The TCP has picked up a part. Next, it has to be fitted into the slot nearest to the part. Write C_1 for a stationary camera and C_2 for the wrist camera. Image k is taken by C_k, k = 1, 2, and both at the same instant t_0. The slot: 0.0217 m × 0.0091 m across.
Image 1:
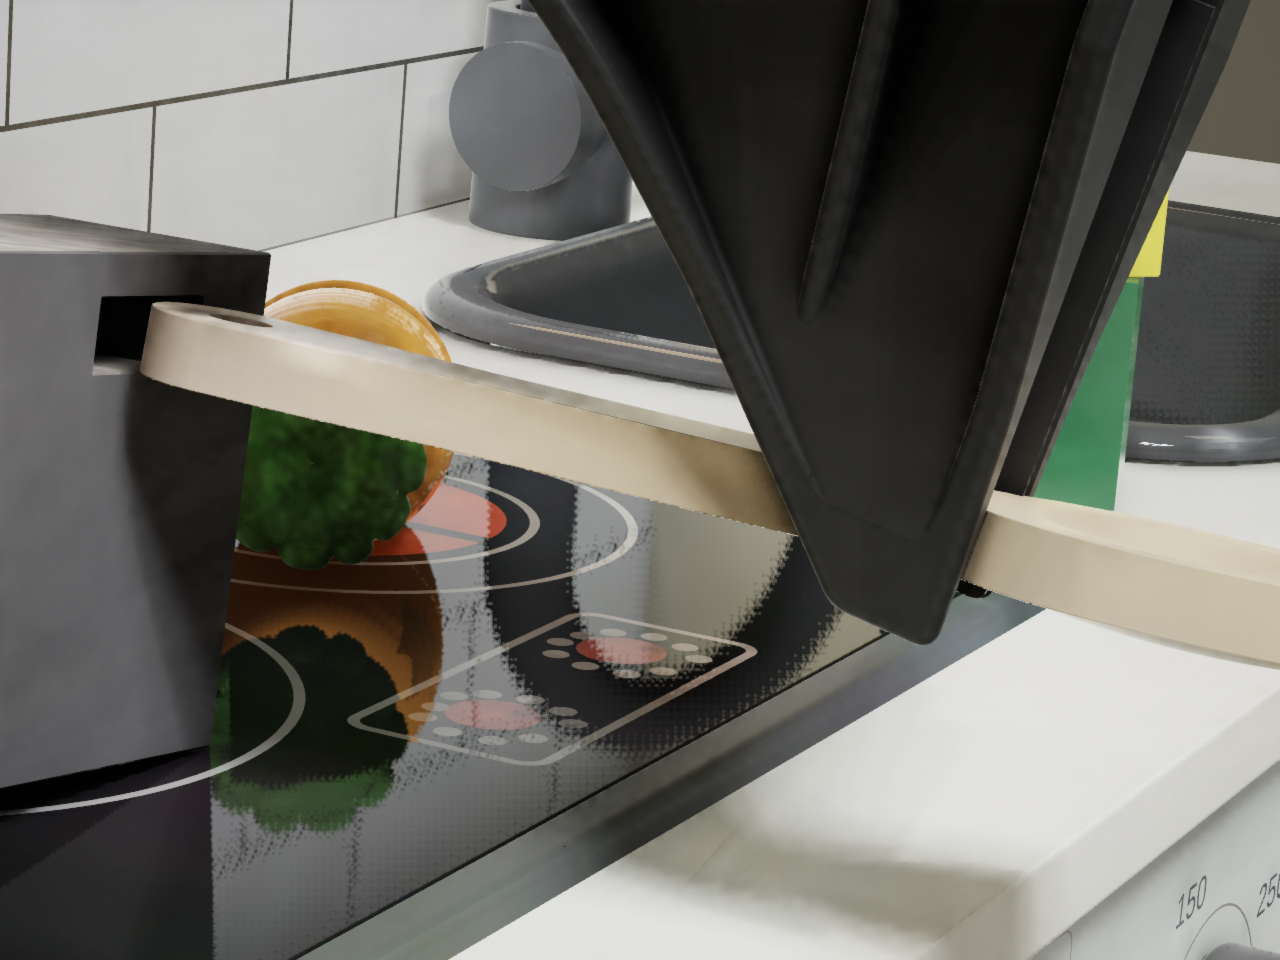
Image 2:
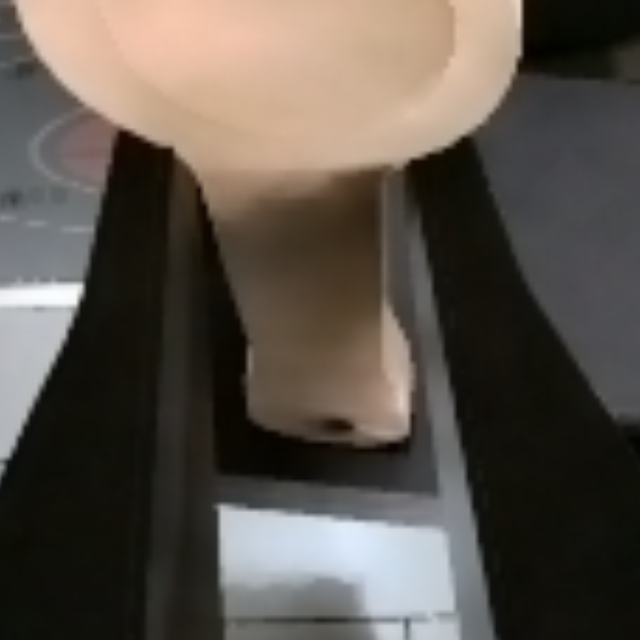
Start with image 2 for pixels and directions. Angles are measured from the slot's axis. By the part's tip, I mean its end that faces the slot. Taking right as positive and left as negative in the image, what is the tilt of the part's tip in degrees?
5°
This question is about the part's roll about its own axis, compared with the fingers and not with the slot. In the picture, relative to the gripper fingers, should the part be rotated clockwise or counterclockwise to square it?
It should be rotated counterclockwise.
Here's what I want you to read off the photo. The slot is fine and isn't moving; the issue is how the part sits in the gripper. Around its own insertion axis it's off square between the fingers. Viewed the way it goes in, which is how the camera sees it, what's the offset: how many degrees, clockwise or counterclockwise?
9 degrees clockwise
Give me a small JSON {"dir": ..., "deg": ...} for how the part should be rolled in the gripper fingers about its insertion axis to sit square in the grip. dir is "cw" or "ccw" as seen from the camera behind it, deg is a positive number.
{"dir": "ccw", "deg": 9}
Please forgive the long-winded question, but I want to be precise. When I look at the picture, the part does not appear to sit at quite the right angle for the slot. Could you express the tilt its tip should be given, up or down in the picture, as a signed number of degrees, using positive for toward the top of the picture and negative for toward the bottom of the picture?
+4°
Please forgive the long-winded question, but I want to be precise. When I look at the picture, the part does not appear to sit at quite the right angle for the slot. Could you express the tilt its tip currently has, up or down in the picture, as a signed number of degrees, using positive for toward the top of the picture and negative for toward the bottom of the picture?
-4°
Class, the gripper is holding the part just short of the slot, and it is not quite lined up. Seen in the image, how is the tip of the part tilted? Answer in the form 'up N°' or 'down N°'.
down 4°
